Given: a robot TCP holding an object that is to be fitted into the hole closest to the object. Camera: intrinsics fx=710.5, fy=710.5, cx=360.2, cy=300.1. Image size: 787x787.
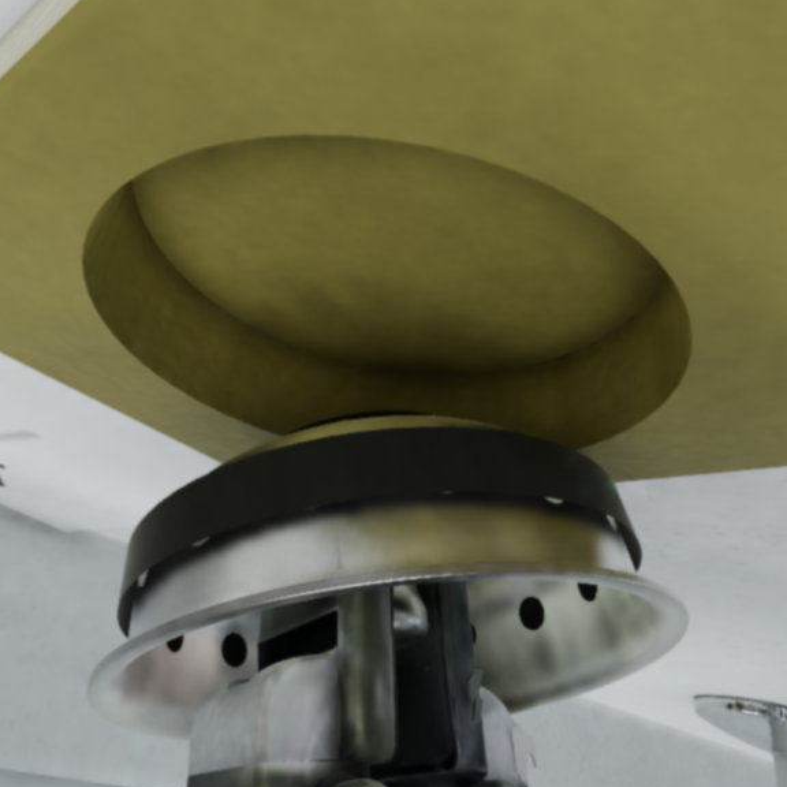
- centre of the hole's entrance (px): (373, 352)
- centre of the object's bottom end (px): (368, 477)
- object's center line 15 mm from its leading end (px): (379, 565)
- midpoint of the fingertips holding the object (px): (367, 508)
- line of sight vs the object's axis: 63.5°
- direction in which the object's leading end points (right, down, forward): [-0.10, -0.75, 0.65]
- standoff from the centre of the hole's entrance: 7.6 mm
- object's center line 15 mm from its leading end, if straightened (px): (353, 568)
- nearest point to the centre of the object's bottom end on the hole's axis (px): (364, 401)
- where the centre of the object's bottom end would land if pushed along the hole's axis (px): (375, 436)
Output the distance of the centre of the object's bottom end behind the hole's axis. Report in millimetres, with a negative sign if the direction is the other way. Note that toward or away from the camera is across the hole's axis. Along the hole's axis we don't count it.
+29.9
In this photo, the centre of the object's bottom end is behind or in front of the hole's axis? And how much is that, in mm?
behind, 29.9 mm
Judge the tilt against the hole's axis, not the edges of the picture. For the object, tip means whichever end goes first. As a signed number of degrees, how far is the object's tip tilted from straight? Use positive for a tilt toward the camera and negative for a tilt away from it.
-8.7°
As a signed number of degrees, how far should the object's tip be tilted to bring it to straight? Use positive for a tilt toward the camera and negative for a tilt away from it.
+8.7°
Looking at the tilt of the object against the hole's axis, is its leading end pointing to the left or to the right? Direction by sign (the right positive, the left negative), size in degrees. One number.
-14.8
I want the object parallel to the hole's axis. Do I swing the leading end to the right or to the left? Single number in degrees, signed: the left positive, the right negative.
-14.8
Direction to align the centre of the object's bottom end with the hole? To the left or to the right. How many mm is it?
left, 2.5 mm
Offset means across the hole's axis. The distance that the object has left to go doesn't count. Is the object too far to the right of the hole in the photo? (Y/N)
Y
